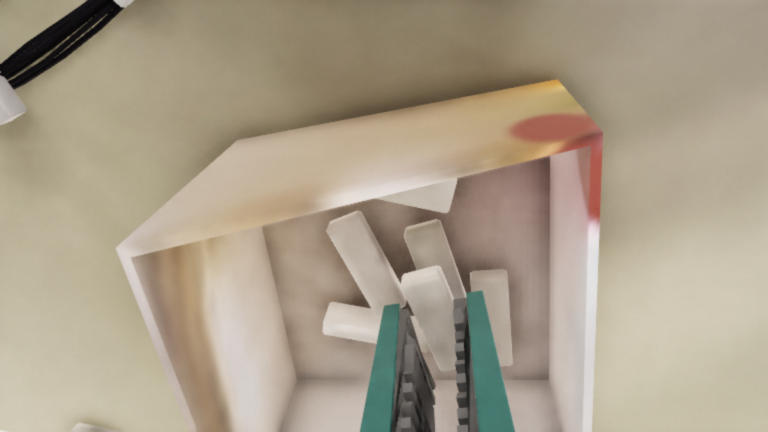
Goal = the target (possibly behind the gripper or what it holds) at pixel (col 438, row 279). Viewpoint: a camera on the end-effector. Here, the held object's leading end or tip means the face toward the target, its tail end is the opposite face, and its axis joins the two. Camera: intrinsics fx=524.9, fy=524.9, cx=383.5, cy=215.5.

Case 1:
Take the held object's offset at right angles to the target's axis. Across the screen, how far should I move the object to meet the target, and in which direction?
1 mm to the left
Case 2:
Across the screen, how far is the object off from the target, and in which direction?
1 mm to the right
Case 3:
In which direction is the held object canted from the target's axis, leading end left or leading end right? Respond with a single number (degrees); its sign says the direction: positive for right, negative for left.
-1
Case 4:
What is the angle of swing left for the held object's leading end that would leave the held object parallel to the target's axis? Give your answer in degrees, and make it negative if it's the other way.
-1
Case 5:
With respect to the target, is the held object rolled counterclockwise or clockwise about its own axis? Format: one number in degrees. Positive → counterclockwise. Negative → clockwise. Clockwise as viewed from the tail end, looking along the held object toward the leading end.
1
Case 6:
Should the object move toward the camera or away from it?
toward
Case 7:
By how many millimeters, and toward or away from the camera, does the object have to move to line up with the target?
4 mm toward the camera.
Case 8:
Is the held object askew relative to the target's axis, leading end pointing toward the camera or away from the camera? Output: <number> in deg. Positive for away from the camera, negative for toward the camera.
-5
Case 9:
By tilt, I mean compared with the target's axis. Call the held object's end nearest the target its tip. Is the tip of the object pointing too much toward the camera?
Yes
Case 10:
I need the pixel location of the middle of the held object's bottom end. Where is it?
(440, 313)
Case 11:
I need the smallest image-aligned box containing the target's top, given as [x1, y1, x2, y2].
[402, 225, 472, 327]
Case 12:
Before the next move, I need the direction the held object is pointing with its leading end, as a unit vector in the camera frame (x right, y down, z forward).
[0.09, -0.52, 0.85]
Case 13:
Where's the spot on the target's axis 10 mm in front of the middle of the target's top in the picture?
(438, 299)
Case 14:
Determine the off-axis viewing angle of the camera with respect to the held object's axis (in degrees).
42 degrees
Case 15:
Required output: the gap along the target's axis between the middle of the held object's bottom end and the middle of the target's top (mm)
11 mm
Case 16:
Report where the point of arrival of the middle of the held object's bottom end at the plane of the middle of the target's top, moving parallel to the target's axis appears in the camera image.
(440, 289)
